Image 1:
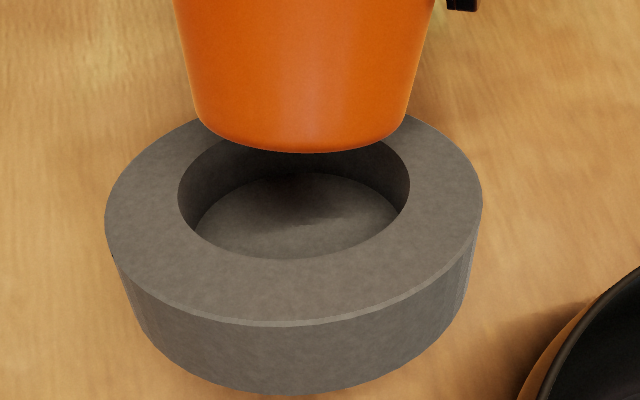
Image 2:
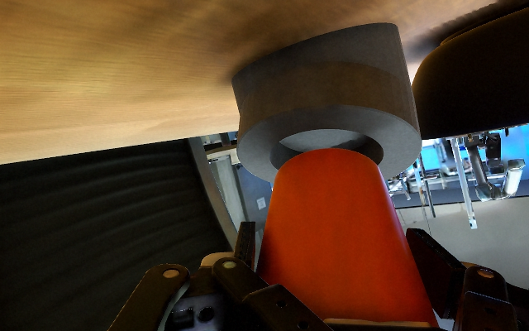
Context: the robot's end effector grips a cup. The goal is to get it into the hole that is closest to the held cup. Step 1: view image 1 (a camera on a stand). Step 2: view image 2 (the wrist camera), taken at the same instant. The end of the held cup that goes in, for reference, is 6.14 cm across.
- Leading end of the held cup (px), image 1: (300, 118)
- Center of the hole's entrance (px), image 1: (293, 179)
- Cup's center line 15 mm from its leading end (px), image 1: (301, 64)
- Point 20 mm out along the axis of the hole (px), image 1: (288, 117)
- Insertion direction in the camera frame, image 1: [0.04, 0.79, 0.61]
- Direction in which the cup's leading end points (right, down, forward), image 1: [-0.04, 0.88, 0.47]
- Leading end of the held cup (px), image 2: (326, 177)
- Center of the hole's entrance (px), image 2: (324, 158)
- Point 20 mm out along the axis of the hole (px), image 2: (325, 190)
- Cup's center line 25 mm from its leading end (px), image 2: (329, 218)
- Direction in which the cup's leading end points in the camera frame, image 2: [0.05, -0.80, 0.59]
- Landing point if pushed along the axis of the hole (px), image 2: (326, 152)
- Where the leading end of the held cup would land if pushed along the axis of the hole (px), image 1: (303, 164)
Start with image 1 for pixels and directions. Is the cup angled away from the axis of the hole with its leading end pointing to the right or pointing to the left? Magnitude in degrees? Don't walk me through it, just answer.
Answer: 5 degrees left
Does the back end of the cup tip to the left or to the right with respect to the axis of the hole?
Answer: Right
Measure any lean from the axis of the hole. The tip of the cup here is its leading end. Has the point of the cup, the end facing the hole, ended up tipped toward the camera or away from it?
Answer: Toward the camera
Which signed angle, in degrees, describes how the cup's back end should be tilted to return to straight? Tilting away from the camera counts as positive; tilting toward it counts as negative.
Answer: -9°
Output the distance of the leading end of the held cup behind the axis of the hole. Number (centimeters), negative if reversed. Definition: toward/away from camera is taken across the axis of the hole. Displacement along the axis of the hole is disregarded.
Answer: 0.71
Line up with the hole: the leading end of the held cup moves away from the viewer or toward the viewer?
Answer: Toward
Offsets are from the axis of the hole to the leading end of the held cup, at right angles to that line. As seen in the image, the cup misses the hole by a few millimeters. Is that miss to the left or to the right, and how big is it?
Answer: To the right, 3.1 mm
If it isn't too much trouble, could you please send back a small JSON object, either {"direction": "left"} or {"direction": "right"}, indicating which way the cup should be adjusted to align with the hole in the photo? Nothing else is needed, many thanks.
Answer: {"direction": "left"}
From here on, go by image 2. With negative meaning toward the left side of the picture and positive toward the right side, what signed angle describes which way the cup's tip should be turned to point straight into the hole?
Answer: +2°
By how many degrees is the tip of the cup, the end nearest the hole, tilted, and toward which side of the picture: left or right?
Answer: 2° to the left
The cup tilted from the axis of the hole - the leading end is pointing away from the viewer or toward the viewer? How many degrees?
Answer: 11 degrees away
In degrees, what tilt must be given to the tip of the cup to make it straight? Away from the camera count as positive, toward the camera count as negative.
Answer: -11°
